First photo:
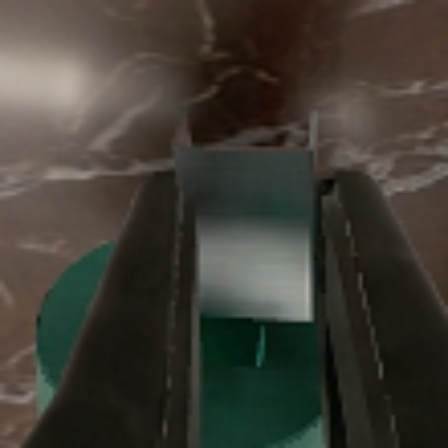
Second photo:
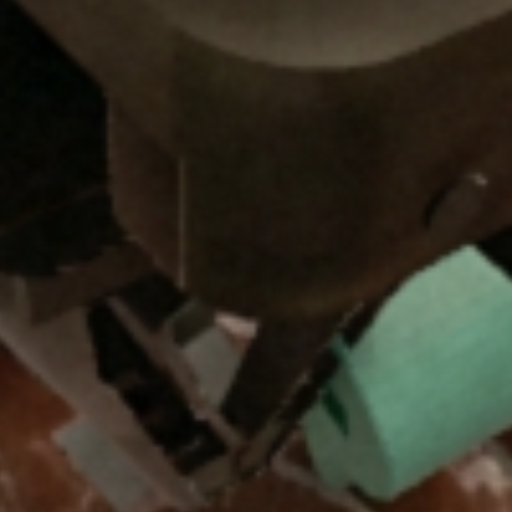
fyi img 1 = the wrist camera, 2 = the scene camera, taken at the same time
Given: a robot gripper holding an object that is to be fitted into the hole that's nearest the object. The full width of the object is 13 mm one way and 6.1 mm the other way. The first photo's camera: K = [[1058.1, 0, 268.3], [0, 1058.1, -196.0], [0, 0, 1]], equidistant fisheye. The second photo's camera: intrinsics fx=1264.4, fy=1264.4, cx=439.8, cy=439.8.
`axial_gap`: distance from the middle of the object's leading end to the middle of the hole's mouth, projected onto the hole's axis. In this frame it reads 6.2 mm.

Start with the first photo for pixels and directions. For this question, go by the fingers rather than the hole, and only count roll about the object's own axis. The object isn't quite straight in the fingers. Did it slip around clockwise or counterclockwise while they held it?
It slipped around clockwise, 7.9 degrees.
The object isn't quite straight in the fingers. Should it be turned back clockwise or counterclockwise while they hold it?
It should be turned back counterclockwise, 7.9 degrees.
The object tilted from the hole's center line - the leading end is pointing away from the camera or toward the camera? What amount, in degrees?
0.8° away
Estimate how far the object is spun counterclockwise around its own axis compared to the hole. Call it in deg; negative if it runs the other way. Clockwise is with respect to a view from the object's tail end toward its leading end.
-2.5
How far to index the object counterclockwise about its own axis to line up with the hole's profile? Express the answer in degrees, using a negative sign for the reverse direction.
2.5
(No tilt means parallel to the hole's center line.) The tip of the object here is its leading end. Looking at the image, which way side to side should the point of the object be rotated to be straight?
Left
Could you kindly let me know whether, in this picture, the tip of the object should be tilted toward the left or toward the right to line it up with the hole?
The tip should be tilted toward the left.
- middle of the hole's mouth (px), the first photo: [194, 332]
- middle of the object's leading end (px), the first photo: [256, 297]
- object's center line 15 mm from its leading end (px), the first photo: [249, 194]
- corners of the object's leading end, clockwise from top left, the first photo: [199, 274], [319, 279], [316, 320], [191, 315]
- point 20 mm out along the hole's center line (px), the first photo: [209, 200]
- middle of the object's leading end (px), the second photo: [245, 369]
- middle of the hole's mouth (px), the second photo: [314, 379]
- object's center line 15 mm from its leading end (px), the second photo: [147, 442]
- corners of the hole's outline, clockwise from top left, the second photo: [280, 318], [347, 412], [347, 440], [284, 349]
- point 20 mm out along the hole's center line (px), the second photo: [170, 461]
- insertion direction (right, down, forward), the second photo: [0.82, -0.49, 0.28]
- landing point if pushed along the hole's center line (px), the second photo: [288, 345]
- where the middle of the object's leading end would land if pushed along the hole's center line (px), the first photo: [250, 334]
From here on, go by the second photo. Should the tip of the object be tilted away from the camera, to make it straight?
No
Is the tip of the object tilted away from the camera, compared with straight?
Yes
